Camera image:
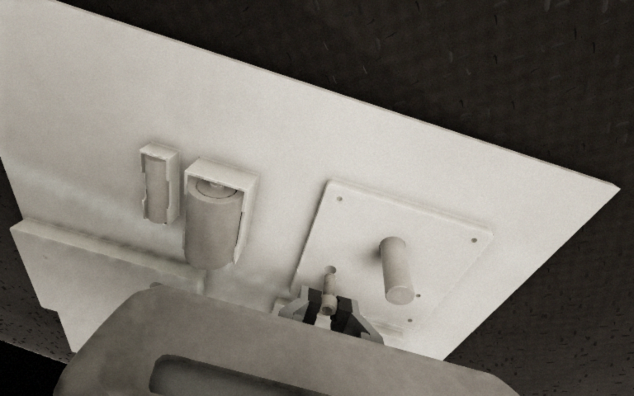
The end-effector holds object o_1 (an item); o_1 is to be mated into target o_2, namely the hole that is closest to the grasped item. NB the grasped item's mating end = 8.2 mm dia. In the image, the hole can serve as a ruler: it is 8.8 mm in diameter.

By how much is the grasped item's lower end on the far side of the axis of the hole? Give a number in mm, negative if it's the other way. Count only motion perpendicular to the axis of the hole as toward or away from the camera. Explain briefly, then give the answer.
Leading end at x=330, y=276, hole at x=330, y=270
Gap along the axis ≈ 2.9 mm
Pushed straight in, it lands at x=330, y=273
Its miss has a component of 3.7 px away from the camera
Scale that way ≈ 0.95 px/mm
Offset = 3.7 / 0.95 = 3.9 mm
Answer: 3.9

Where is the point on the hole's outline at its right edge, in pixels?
x=336, y=270

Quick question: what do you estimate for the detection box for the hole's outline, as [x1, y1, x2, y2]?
[324, 265, 336, 274]

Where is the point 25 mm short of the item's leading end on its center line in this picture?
x=327, y=305

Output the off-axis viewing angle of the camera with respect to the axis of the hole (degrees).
46 deg

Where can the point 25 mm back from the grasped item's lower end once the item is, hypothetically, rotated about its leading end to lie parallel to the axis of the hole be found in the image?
x=327, y=305
